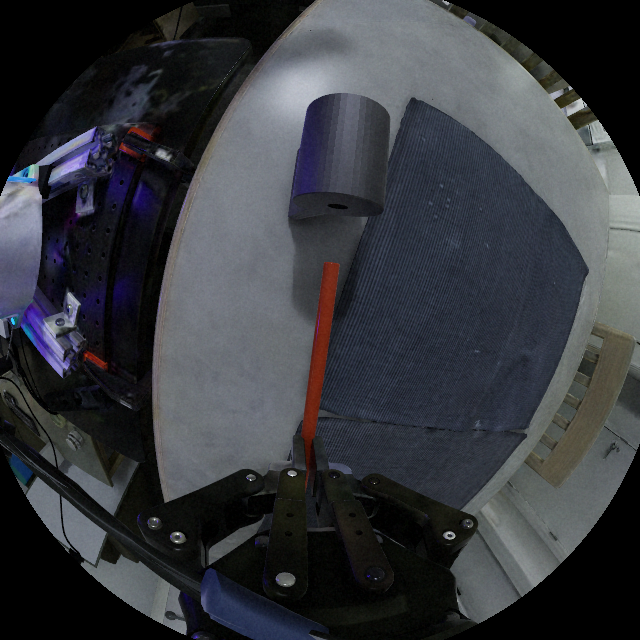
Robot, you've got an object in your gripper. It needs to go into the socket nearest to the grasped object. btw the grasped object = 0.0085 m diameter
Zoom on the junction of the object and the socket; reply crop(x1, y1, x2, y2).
crop(260, 170, 430, 340)
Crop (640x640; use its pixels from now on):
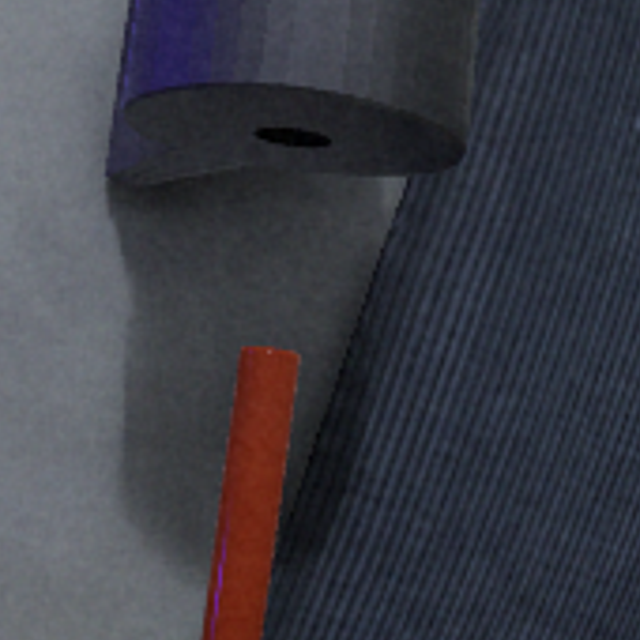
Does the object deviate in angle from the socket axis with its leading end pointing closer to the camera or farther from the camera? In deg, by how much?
farther, 8°
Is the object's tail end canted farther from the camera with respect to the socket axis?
no
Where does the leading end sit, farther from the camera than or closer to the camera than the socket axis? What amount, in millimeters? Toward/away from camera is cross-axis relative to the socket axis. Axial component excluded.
Can't tell exactly from this view: probably between 5.0 mm closer and 6.0 mm farther. A closer look or another angle would help.
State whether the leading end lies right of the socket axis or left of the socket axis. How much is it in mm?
right, 0.4 mm
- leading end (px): (270, 351)
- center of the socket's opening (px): (293, 137)
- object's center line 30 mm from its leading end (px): (241, 563)
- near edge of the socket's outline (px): (294, 128)
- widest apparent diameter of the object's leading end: 61 px
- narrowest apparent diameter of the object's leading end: 8 px
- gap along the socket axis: 31.4 mm
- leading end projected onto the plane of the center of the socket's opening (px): (296, 134)
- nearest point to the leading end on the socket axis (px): (267, 351)
